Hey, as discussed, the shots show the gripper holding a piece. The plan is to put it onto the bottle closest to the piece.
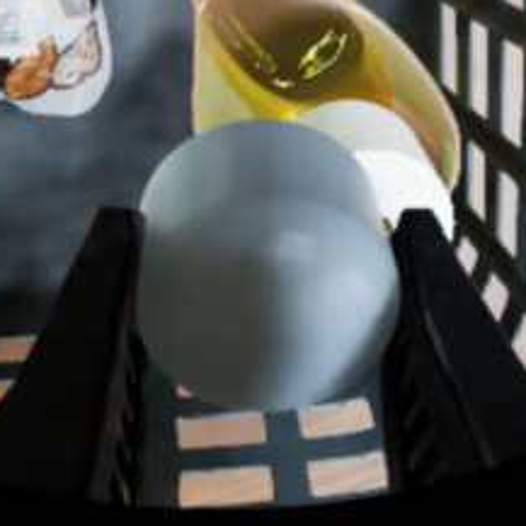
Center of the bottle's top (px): (367, 235)
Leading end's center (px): (259, 224)
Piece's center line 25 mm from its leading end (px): (271, 337)

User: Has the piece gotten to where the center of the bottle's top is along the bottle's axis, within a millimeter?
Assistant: No
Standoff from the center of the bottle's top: 7.0 mm
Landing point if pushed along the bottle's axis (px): (255, 203)

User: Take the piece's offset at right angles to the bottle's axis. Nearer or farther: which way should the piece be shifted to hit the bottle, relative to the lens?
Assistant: Farther

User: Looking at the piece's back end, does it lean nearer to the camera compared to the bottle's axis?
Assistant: No

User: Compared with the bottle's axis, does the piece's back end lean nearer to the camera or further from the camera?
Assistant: Further

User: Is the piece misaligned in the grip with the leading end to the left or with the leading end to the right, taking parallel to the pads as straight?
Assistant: Left
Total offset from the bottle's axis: 18.3 mm
